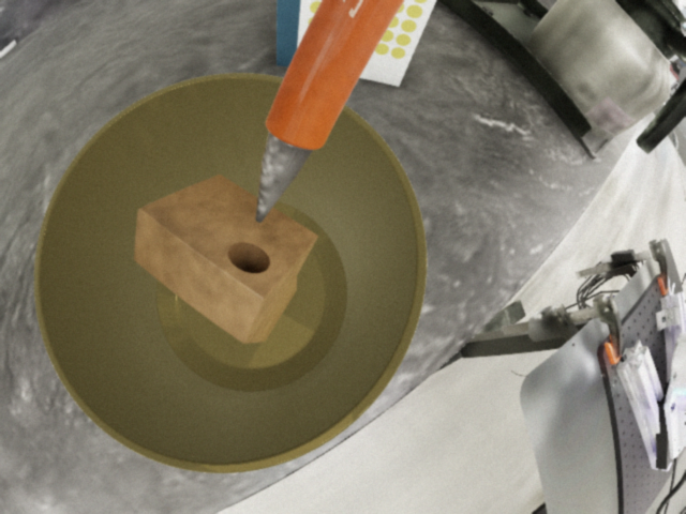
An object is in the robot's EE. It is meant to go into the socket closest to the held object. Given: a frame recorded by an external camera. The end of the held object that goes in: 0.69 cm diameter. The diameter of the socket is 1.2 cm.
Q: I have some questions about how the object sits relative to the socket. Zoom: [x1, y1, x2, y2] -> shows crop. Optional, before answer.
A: [120, 90, 390, 360]
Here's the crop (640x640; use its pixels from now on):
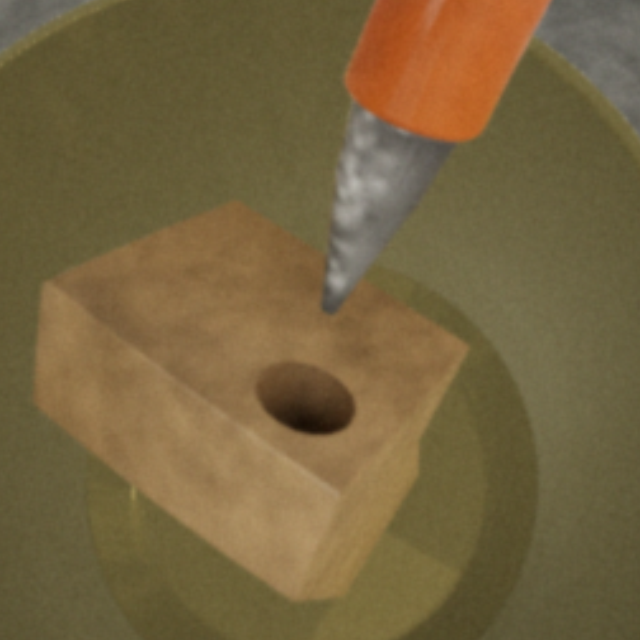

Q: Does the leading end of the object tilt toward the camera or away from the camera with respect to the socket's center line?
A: Away

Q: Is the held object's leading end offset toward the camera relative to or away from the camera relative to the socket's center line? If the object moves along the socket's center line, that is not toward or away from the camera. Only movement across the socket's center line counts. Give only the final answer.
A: Toward

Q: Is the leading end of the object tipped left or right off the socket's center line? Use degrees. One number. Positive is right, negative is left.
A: 1

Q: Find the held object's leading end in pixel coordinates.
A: (327, 311)

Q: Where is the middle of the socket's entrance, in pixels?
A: (306, 396)

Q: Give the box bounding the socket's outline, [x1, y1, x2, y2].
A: [255, 361, 355, 434]

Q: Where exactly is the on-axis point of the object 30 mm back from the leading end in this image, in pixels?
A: (451, 20)

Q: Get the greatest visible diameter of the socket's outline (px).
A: 105 px

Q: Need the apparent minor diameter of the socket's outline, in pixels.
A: 67 px

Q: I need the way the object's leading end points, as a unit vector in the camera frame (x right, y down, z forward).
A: [-0.44, 0.68, 0.59]

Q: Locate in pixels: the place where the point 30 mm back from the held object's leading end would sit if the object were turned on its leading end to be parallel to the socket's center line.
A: (460, 18)

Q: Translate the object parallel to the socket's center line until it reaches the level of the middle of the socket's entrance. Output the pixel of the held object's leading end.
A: (285, 421)

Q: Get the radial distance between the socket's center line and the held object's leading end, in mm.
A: 5 mm
